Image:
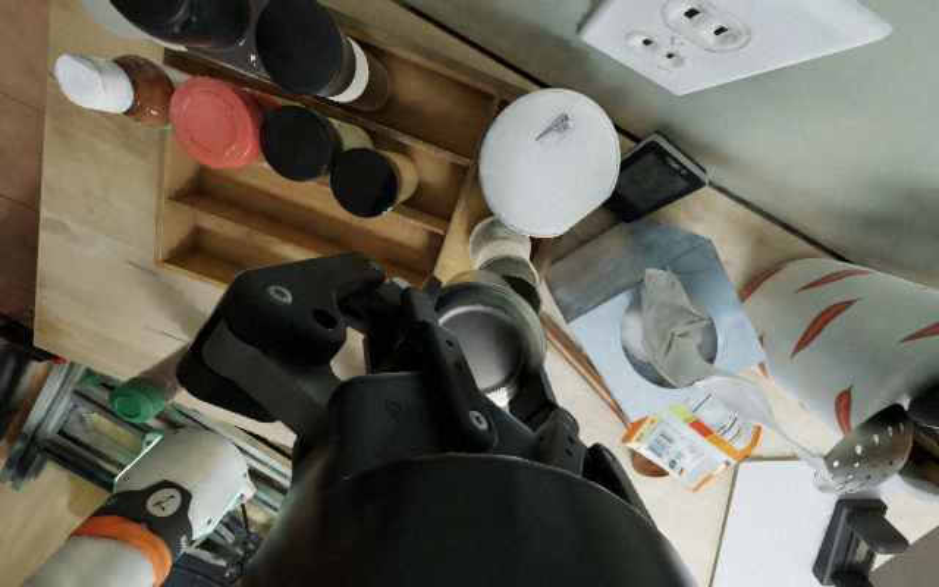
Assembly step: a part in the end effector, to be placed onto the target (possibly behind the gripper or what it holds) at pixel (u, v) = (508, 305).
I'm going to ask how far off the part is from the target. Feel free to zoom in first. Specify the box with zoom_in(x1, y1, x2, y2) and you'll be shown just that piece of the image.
zoom_in(360, 210, 560, 410)
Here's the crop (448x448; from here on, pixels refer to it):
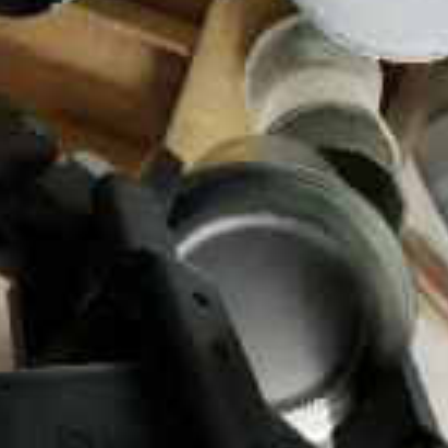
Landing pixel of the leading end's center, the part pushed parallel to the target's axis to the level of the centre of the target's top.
(261, 210)
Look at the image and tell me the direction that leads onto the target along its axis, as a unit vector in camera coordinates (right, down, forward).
[0.04, -0.36, 0.93]
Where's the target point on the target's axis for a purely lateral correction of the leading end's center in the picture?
(333, 224)
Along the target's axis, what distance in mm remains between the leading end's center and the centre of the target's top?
7 mm
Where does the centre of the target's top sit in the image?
(331, 214)
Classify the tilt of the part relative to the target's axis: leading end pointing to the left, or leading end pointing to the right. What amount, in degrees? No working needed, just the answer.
left, 0.7°
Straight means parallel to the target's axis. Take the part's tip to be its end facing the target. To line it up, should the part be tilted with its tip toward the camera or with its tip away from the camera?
Tilt it 3.8° with its tip toward the camera.
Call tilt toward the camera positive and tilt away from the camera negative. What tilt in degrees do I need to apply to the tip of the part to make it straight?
+3.8°
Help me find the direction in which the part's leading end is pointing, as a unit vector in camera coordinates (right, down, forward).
[0.03, -0.30, 0.95]
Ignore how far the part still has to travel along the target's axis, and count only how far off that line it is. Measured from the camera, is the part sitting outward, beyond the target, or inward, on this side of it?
Inward
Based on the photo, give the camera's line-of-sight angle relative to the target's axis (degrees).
23.4°
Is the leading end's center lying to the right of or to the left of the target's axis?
left
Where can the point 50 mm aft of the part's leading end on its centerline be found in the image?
(257, 299)
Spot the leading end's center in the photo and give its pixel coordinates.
(260, 219)
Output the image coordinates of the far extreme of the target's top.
(334, 282)
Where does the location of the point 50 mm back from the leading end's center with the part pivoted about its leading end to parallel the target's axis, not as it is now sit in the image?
(255, 313)
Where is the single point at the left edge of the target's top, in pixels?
(255, 218)
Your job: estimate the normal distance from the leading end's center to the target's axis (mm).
20 mm
